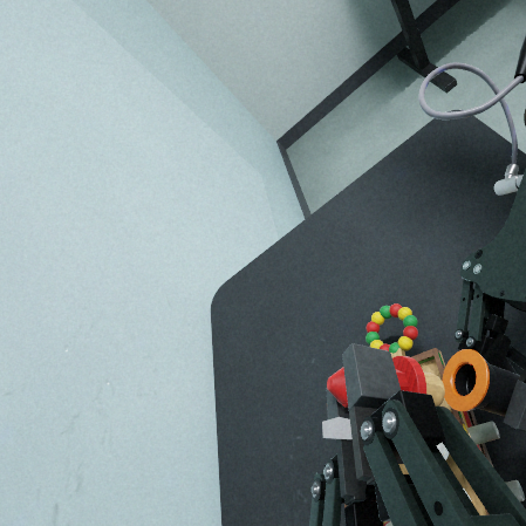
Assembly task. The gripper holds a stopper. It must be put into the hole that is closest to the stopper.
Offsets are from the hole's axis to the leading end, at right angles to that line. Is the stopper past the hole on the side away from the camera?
No
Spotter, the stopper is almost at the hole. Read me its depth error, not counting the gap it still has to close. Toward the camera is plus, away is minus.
+8.9 mm
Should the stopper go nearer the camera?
No
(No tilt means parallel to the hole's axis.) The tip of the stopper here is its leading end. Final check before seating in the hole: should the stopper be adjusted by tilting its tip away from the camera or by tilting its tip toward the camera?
It should be adjusted by tilting its tip 5° toward the camera.
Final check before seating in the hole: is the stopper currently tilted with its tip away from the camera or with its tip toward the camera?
It is tilted with its tip 5° away from the camera.
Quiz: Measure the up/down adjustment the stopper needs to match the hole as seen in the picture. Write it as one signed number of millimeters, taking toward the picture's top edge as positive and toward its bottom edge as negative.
+8.5 mm
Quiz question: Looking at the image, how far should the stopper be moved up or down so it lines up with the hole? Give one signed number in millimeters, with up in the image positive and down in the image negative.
+8.5 mm
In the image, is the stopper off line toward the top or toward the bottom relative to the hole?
Toward the bottom
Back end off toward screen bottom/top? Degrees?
Toward screen bottom, 9°
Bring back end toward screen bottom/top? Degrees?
Toward screen top, 9°
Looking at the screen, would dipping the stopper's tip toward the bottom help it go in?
Yes
